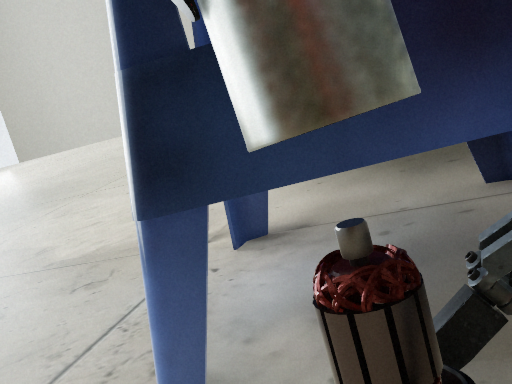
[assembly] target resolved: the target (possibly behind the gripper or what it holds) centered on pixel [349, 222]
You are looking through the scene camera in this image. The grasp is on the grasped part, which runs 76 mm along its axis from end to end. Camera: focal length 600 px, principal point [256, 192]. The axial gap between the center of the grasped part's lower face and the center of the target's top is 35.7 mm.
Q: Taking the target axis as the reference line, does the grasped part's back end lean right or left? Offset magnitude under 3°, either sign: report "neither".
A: Left
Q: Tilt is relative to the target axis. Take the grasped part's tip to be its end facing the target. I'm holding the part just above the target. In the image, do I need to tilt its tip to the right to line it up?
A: No
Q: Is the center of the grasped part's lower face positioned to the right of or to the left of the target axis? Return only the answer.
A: Right
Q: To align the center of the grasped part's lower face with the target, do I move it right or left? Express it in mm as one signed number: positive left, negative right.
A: +2.7
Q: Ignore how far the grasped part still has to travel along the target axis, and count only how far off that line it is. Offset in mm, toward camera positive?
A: 4.3 mm
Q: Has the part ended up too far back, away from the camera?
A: No
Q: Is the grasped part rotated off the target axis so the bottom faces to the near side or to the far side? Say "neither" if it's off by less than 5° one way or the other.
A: Near side
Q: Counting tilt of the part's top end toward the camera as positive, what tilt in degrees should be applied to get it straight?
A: 7.1°
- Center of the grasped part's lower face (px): [333, 123]
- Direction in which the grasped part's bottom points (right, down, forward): [0.33, 0.94, 0.06]
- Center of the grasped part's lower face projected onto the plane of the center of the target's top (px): [358, 224]
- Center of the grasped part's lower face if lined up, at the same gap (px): [324, 124]
